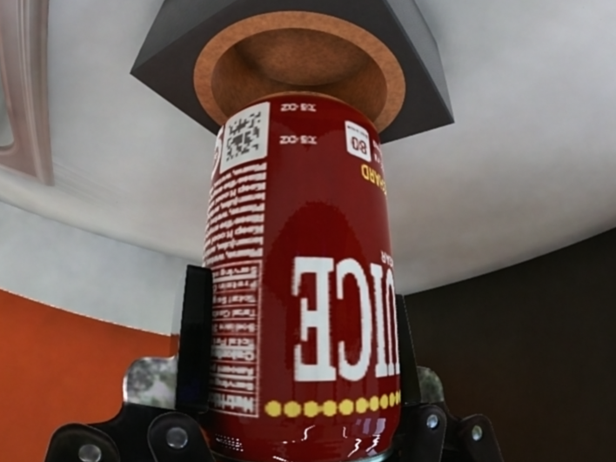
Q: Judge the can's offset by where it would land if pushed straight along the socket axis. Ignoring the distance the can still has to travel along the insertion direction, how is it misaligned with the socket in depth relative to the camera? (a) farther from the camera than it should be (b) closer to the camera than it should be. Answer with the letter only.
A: a

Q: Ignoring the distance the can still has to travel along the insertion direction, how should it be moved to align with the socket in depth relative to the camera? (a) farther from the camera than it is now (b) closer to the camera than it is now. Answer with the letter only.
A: b

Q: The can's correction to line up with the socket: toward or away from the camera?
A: Toward

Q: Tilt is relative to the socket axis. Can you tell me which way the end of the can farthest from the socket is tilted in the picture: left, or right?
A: Right

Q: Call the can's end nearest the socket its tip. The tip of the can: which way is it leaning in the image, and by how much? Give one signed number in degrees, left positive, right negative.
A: 4°

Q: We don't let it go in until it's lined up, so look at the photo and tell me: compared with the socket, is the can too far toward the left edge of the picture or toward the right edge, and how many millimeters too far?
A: Toward the right edge, 1 mm

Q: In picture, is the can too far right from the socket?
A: Yes

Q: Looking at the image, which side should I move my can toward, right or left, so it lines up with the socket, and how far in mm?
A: Left, 1 mm
